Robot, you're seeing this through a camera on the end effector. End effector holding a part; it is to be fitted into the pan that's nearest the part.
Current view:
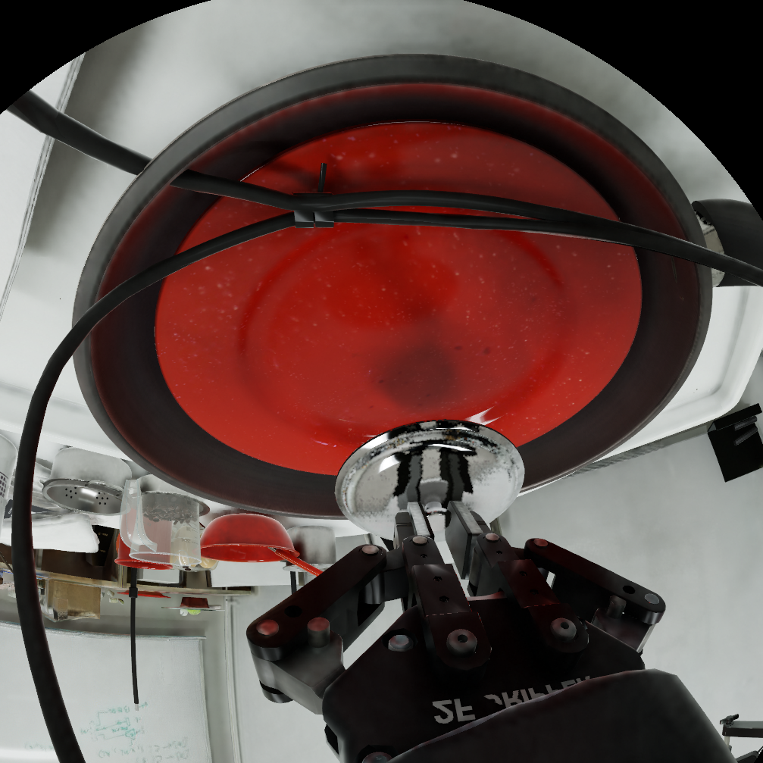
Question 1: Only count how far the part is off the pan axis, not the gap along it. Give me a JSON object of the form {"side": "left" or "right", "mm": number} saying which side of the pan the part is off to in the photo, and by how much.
{"side": "right", "mm": 2.2}
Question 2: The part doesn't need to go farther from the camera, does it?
No, it doesn't.
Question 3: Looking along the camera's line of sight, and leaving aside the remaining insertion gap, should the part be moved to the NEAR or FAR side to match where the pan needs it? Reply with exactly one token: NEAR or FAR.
NEAR
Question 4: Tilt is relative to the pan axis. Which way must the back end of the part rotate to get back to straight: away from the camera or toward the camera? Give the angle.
Away from the camera, 19°
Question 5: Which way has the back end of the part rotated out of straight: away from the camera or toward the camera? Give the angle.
Toward the camera, 19°
